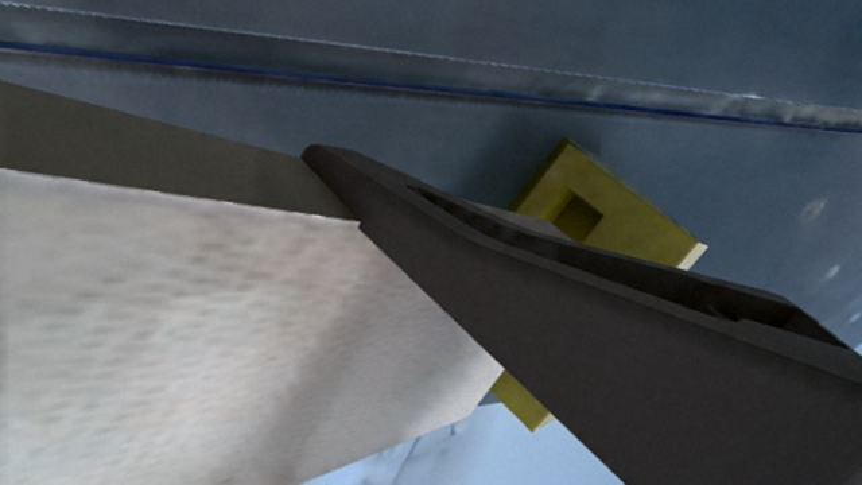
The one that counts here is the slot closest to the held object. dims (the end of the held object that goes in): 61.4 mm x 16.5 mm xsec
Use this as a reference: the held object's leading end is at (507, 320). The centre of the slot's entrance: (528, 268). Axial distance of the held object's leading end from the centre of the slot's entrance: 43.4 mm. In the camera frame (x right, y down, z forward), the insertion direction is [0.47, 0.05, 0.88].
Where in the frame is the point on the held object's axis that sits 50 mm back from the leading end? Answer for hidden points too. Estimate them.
(425, 330)

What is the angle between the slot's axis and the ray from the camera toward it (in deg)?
19.8°

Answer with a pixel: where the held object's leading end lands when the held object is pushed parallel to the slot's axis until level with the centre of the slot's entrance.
(552, 314)

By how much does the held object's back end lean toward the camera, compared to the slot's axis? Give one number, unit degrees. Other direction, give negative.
-0.6

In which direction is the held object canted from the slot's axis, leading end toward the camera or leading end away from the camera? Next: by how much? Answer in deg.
Toward, 0.6°

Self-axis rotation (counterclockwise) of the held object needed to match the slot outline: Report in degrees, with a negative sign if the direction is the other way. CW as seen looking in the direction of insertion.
-2.2

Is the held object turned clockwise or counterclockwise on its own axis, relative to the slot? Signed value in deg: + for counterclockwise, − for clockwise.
2.2

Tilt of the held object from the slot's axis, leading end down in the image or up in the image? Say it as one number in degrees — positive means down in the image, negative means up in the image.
0.3

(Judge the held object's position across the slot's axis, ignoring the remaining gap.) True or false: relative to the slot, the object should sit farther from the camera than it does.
True

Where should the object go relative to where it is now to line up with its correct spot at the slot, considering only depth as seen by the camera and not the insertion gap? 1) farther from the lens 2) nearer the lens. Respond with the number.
1

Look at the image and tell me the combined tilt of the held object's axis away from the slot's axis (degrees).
0.7°
